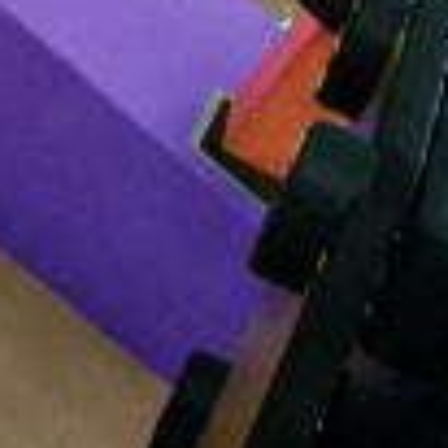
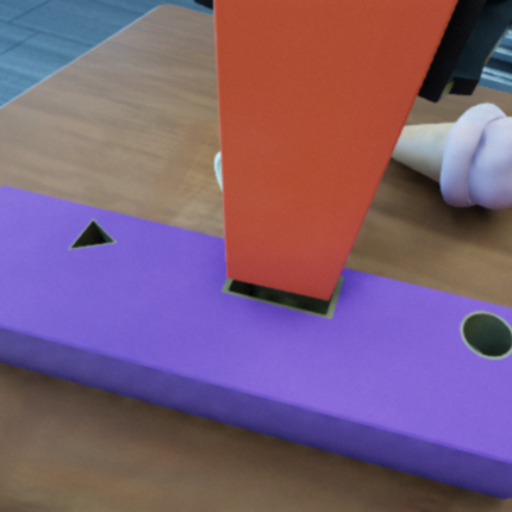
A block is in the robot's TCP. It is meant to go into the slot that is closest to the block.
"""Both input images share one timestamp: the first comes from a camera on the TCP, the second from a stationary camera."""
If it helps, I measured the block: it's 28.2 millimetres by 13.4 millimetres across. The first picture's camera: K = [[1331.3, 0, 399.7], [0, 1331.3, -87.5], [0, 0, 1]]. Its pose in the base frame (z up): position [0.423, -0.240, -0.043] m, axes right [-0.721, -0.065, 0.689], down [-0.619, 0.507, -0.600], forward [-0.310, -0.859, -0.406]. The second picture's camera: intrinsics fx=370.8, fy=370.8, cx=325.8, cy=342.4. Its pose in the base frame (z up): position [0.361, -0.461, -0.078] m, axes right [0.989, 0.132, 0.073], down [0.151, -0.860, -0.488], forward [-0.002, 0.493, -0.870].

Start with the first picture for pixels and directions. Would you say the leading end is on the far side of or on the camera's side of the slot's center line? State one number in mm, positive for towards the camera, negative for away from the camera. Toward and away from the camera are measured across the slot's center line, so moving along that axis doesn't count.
0
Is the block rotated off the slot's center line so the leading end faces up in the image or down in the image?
down
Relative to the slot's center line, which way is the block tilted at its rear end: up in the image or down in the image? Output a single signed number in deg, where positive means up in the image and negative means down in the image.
9
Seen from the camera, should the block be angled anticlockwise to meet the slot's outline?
No
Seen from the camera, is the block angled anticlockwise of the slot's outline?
Yes
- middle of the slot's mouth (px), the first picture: (280, 180)
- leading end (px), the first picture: (304, 164)
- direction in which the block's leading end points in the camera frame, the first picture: [-0.58, 0.71, 0.40]
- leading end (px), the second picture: (282, 270)
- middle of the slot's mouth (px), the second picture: (284, 283)
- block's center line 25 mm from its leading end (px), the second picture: (295, 203)
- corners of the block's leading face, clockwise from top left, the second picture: (237, 239), (334, 263), (329, 301), (226, 278)
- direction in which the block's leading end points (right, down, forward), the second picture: [-0.21, 0.41, 0.89]
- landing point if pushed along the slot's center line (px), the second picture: (283, 282)
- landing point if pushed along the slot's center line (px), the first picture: (281, 182)
